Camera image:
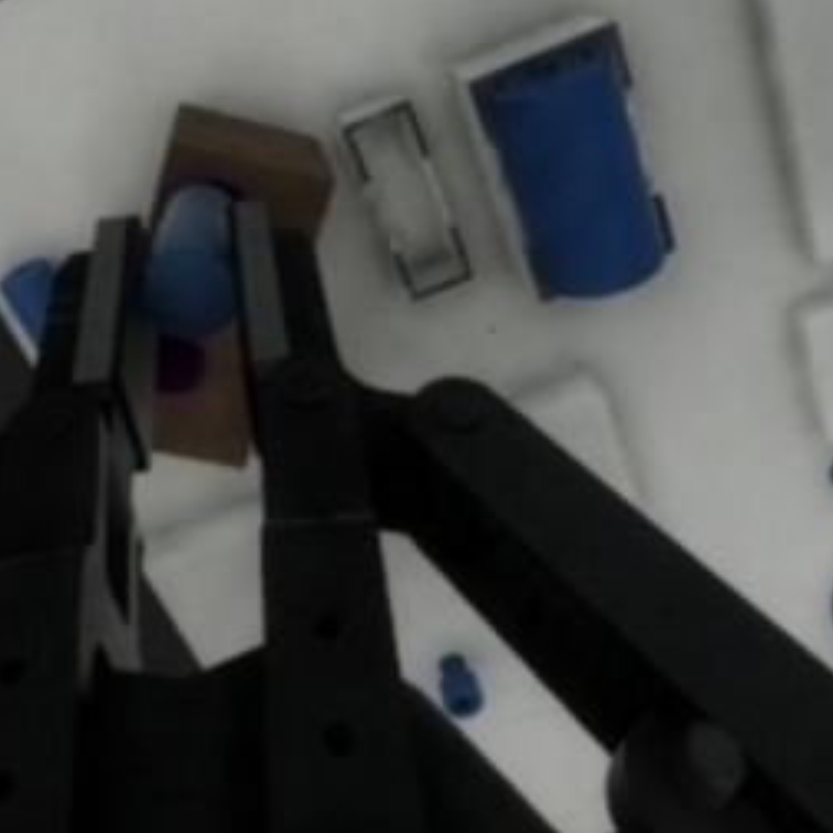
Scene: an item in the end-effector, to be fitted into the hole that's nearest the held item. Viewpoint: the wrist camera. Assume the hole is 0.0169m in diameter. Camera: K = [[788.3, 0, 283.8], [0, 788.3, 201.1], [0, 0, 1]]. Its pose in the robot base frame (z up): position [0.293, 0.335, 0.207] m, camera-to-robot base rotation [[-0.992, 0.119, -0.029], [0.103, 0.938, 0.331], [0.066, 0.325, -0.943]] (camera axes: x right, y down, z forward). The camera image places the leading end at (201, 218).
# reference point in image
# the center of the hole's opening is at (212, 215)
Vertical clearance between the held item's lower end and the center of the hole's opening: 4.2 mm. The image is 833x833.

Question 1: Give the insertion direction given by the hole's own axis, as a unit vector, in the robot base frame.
[0.00, 0.00, -1.00]
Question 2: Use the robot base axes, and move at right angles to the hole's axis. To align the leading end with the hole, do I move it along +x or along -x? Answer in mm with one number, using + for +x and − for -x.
-2.2
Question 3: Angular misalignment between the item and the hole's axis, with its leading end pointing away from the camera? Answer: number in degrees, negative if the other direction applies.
+6
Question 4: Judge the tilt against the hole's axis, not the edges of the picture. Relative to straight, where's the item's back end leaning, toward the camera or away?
It's leaning toward the camera.
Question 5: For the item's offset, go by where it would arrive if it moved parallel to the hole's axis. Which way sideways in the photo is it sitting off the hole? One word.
left
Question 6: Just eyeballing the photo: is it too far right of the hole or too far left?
It's too far left.
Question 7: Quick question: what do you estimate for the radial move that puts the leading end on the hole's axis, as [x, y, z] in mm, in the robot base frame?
[-2.2, 1.0, 0.0]
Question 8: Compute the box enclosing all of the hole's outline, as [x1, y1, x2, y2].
[175, 179, 249, 249]
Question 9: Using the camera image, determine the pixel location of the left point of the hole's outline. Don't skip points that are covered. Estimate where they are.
(175, 212)
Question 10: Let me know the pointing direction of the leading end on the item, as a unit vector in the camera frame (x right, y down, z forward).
[-0.06, -0.23, 0.97]
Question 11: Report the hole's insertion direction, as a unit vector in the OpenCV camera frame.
[-0.07, -0.33, 0.94]
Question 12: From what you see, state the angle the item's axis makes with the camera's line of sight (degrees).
15°
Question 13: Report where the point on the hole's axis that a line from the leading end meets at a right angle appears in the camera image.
(212, 221)
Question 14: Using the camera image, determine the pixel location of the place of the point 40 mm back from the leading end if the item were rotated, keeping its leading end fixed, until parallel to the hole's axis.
(194, 298)
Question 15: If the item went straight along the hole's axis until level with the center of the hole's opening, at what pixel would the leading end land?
(202, 212)
